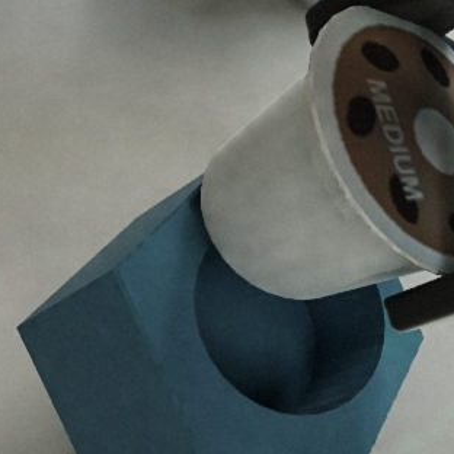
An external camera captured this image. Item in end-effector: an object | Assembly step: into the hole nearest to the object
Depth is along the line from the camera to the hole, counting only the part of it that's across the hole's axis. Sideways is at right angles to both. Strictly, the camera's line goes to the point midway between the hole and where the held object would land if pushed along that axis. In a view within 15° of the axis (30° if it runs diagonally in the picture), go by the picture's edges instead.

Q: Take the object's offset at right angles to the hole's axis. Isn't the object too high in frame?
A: Yes
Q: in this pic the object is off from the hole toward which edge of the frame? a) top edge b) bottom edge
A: a
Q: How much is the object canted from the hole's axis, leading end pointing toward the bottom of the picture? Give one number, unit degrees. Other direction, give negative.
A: -1
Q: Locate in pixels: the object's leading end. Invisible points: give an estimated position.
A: (284, 218)
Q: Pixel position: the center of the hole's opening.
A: (302, 310)
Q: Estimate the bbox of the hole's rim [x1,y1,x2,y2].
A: [194, 211, 384, 414]
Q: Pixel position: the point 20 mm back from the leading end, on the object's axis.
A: (346, 186)
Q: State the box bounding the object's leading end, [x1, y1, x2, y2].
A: [196, 137, 355, 300]
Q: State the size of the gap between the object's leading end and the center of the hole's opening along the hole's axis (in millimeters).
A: 2.6
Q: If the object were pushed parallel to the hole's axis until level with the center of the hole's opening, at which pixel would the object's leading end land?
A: (277, 222)
